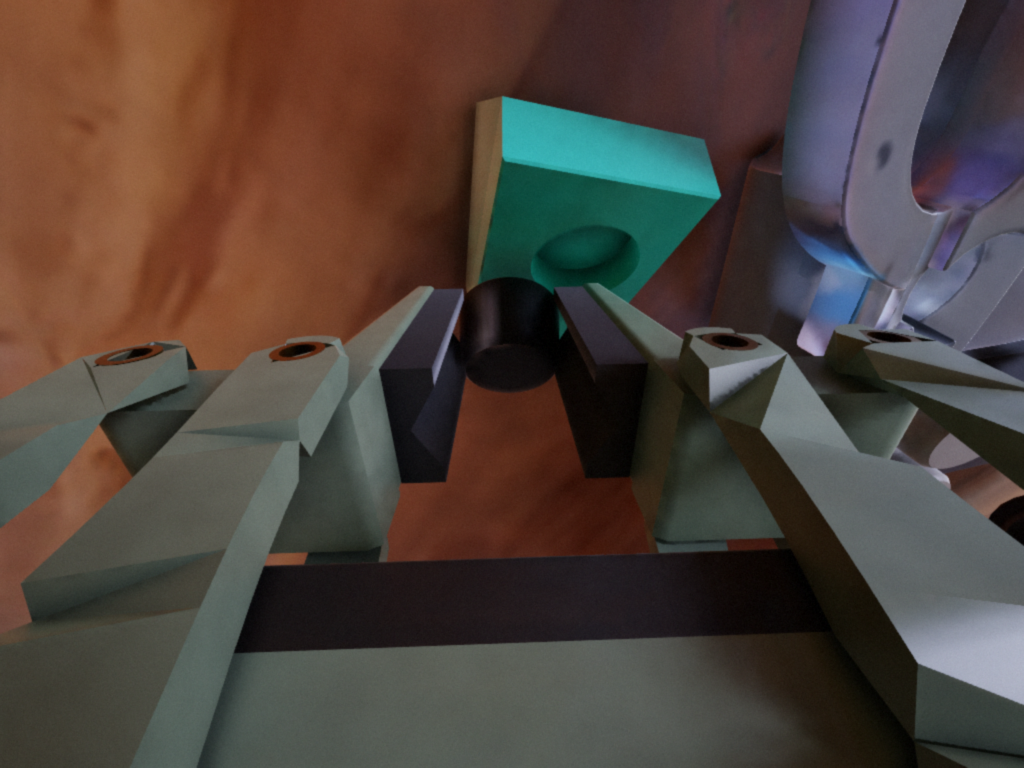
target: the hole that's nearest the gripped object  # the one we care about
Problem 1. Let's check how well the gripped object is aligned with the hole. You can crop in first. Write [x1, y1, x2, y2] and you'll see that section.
[220, 10, 650, 440]
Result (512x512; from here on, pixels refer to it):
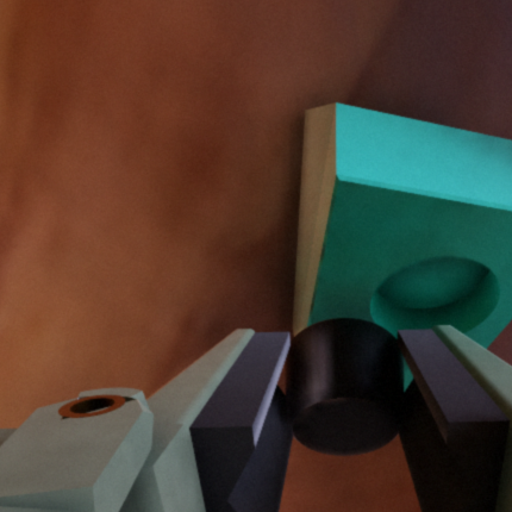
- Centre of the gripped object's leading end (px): (343,362)
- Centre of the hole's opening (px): (433,304)
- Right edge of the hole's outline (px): (499,298)
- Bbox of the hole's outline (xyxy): [370, 256, 500, 341]
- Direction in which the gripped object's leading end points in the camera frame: [-0.03, -0.85, 0.52]
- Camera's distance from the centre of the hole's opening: 11.9 cm
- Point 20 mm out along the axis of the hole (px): (441,373)
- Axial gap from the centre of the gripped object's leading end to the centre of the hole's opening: 1.57 cm
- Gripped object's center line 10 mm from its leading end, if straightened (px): (344,399)
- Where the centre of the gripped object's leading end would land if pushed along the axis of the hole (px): (343,309)
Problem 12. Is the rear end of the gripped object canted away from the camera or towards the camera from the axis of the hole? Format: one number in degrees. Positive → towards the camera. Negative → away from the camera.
9
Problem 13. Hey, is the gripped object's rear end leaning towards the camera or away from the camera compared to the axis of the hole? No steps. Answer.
Towards
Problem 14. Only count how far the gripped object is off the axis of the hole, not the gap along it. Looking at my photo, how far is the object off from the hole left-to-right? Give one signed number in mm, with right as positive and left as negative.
-22.8 mm
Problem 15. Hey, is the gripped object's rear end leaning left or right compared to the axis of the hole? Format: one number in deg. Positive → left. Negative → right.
-2
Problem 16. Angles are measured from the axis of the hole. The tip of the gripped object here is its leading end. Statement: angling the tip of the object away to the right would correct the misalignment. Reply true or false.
true
